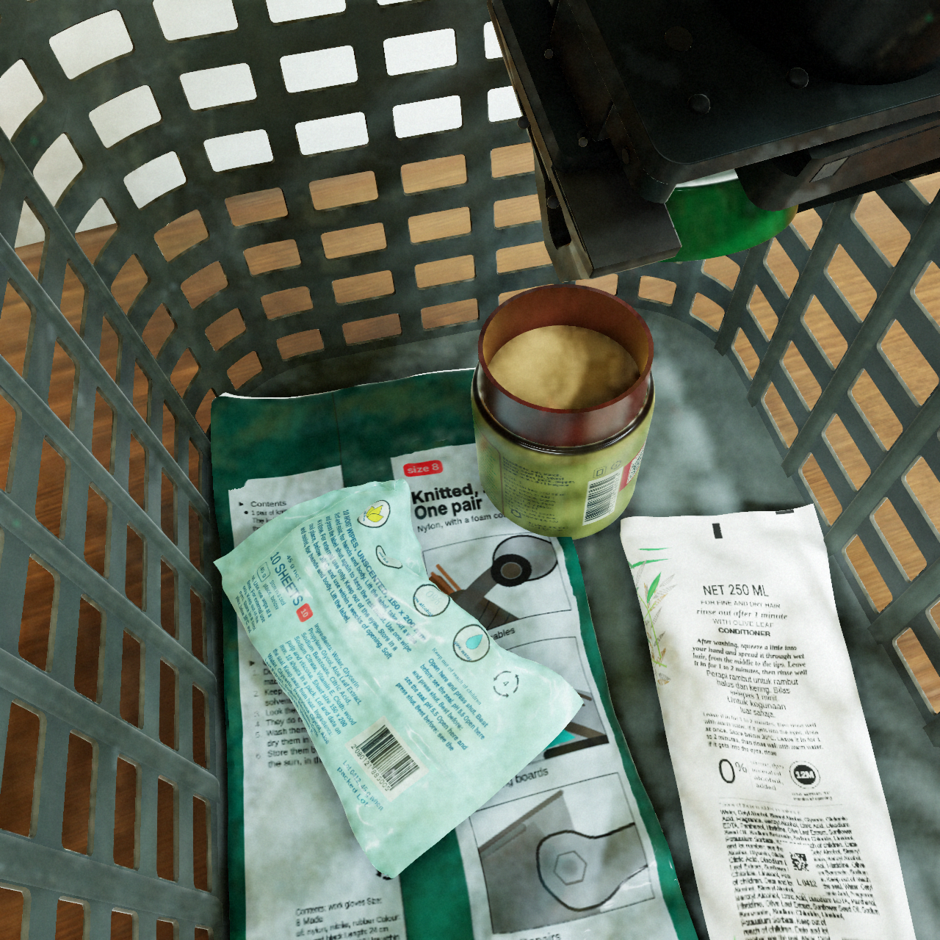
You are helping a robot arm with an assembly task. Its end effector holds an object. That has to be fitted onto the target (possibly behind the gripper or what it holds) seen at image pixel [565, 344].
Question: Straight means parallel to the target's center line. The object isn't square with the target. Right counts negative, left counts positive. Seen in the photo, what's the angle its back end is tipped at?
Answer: 8°
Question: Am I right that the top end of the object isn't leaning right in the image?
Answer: Yes
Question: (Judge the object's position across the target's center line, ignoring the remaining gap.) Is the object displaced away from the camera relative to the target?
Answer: Yes
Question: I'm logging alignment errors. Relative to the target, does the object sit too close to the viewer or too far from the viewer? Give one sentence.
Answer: It sits too far from the viewer.
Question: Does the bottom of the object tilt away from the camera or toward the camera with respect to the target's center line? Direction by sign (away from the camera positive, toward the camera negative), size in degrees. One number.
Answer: -13
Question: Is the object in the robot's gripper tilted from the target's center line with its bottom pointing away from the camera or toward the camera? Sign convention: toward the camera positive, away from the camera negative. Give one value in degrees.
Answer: +13
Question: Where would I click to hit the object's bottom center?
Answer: (676, 206)
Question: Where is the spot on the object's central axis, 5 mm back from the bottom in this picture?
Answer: (676, 190)
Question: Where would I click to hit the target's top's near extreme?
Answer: (553, 413)
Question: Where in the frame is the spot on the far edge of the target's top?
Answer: (575, 284)
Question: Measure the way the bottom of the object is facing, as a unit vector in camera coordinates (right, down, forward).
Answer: [0.14, 0.74, 0.66]
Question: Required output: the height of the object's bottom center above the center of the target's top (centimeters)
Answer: 4.94 cm
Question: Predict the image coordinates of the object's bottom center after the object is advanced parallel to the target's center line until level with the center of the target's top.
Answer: (653, 326)
